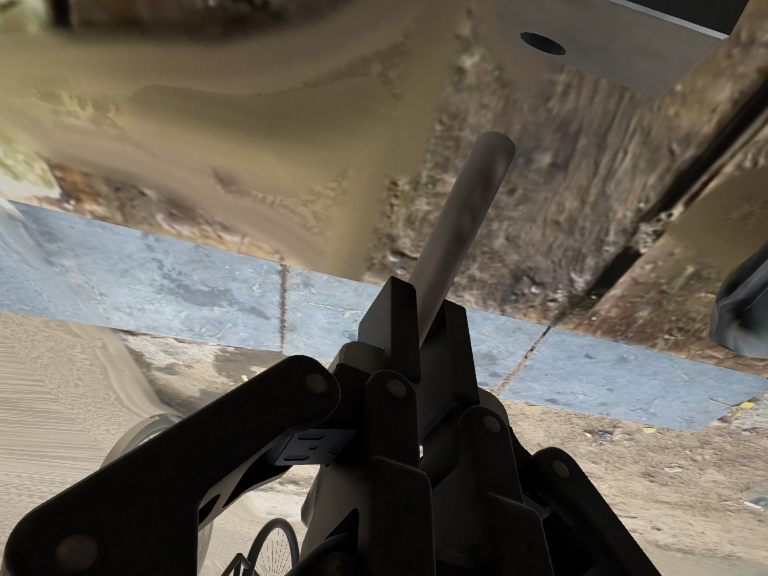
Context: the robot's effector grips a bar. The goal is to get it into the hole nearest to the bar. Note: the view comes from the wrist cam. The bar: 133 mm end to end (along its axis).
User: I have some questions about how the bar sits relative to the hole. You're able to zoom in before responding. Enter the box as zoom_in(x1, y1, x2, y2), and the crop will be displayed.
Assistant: zoom_in(400, 30, 680, 310)
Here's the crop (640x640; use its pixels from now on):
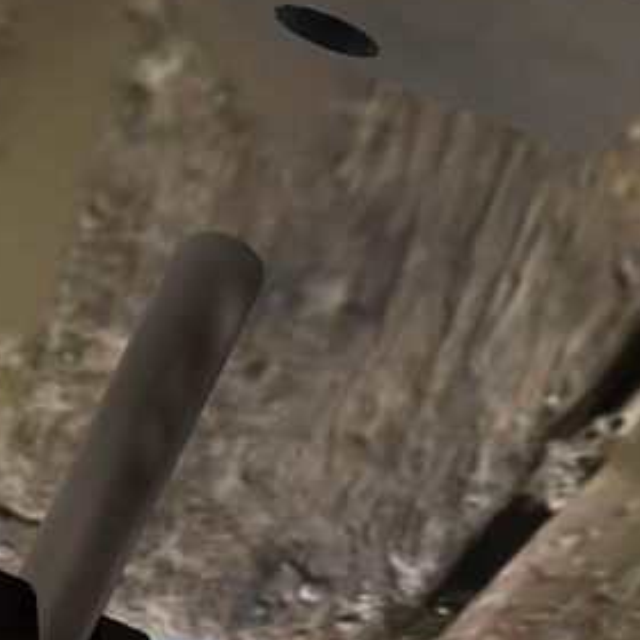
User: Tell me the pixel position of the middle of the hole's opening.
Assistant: (326, 32)
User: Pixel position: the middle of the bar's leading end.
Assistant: (232, 237)
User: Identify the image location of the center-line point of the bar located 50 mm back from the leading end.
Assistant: (59, 598)
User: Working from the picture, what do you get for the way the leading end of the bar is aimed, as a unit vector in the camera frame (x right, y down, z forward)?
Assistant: [0.42, -0.90, -0.13]
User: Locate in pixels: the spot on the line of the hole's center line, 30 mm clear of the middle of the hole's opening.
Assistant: (215, 272)
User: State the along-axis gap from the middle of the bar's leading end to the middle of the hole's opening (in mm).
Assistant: 25 mm
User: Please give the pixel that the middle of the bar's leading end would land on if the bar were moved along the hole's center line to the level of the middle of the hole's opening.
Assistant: (327, 31)
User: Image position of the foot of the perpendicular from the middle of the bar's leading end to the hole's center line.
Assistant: (231, 237)
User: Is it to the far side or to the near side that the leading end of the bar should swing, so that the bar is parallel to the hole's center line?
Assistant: near side
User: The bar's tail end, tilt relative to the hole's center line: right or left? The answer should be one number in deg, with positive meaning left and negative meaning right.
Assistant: +1
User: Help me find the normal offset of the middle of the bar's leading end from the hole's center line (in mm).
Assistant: 1 mm
